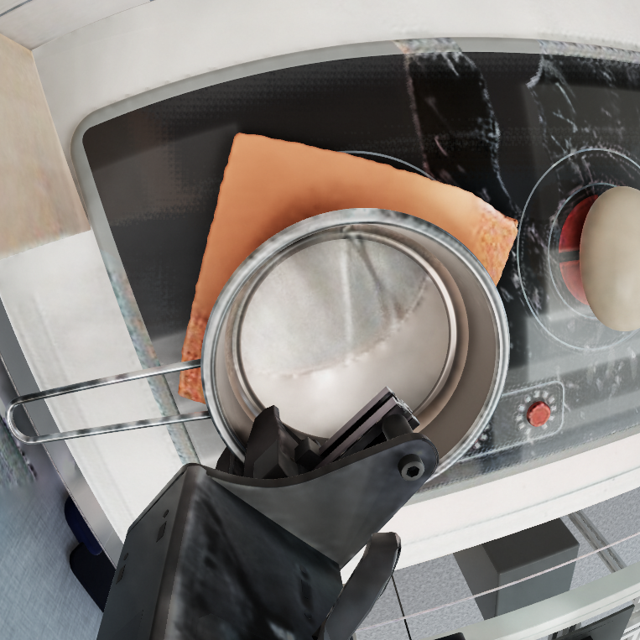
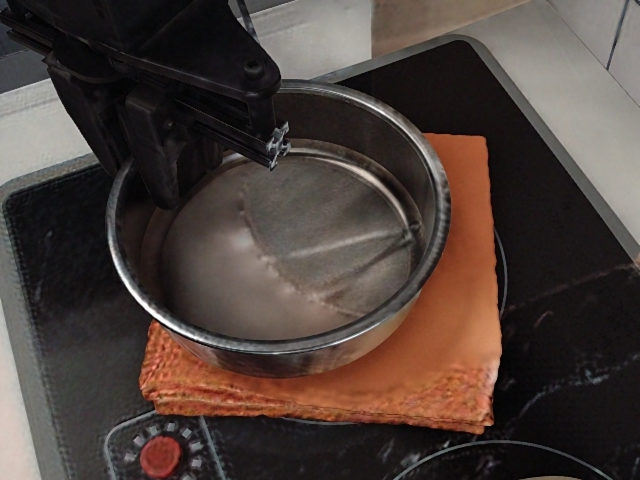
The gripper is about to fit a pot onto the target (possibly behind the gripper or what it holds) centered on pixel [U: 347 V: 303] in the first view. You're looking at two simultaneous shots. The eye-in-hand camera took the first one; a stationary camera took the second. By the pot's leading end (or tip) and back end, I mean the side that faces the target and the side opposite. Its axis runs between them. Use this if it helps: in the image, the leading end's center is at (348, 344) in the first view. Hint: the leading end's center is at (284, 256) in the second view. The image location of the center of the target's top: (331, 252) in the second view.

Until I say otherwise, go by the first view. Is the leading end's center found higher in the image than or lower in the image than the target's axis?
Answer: lower
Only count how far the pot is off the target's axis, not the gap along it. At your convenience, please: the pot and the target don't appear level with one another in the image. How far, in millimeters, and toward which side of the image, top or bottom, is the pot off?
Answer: Toward the bottom, 15 mm
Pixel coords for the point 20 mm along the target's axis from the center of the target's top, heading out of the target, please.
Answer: (359, 318)
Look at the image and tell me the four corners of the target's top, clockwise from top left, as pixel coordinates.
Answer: (235, 119), (521, 215), (428, 455), (172, 406)
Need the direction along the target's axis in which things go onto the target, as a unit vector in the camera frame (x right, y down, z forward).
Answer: [-0.11, -0.49, 0.86]
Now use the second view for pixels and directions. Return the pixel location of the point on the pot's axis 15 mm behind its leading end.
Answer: (281, 228)
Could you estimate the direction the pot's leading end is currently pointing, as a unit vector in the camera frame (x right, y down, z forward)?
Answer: [0.04, 0.58, 0.81]
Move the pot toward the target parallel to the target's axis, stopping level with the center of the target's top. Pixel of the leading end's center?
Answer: (285, 261)
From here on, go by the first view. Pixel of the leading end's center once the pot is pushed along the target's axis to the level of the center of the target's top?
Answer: (347, 342)
